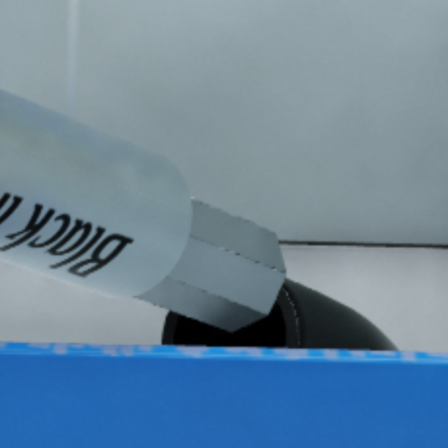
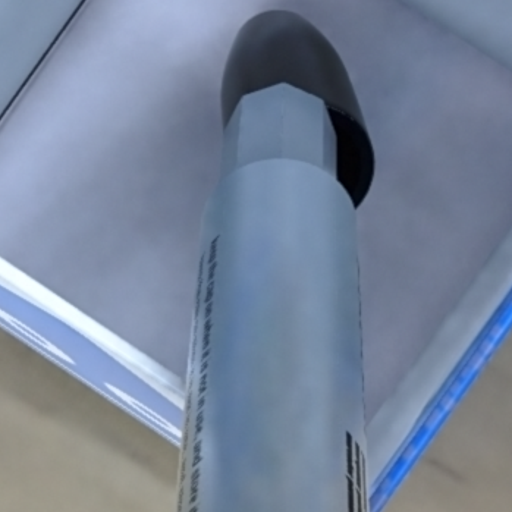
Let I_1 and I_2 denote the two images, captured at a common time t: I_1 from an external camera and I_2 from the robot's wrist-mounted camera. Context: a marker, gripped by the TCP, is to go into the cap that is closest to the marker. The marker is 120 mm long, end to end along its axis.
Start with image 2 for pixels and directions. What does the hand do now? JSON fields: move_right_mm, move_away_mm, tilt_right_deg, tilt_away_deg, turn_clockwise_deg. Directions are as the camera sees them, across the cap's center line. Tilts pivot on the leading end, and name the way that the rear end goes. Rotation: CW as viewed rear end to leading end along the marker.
{"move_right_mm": 2.1, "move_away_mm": 8.6, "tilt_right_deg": 6, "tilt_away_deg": -2, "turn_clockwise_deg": 0}

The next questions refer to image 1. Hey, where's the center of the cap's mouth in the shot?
(229, 339)

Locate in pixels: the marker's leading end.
(237, 274)

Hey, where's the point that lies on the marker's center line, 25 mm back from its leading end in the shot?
(137, 237)

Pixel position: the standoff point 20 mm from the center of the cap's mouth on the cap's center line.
(164, 314)

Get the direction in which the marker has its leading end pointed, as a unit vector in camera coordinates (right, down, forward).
[0.52, 0.21, 0.83]

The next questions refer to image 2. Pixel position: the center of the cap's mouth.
(301, 171)

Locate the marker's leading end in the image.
(279, 133)

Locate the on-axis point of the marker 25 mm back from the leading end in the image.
(276, 221)

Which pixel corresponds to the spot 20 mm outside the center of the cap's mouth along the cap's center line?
(315, 232)

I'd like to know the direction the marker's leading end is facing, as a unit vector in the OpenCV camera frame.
[0.10, -0.64, 0.76]

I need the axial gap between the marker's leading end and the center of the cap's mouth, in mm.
3.9 mm

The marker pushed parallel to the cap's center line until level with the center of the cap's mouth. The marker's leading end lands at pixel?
(277, 123)

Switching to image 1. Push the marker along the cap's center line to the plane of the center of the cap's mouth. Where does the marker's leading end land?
(250, 280)
